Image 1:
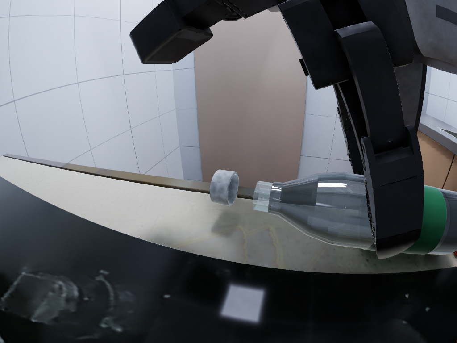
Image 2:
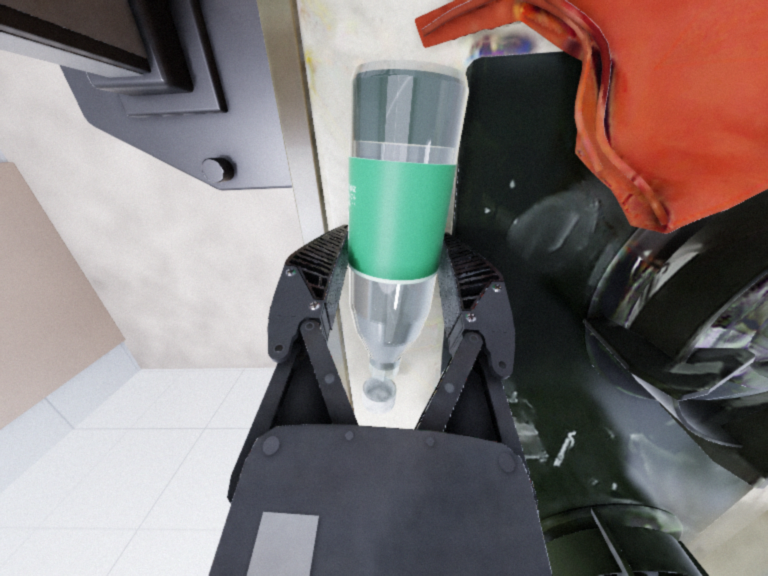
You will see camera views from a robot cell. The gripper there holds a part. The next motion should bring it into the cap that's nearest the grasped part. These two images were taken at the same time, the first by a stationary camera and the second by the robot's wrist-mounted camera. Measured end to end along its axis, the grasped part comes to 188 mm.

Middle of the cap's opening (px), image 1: [233, 189]
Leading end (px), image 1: [256, 195]
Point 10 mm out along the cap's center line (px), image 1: [244, 191]
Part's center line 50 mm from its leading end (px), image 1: [318, 205]
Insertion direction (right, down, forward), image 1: [-0.93, -0.15, 0.33]
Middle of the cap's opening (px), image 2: [379, 387]
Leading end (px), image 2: [383, 370]
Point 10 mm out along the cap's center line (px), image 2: [380, 379]
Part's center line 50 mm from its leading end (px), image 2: [388, 318]
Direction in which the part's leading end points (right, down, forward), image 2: [-0.07, 0.88, 0.47]
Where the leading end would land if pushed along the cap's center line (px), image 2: [382, 387]
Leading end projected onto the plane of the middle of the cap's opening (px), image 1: [232, 190]

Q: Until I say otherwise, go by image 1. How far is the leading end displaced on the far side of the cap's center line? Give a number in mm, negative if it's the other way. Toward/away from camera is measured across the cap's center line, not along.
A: -1.5

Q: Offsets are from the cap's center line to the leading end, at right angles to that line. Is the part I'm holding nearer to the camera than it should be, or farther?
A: It's nearer than it should be.

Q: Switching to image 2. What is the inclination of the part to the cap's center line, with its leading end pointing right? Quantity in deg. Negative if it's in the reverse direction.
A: 0
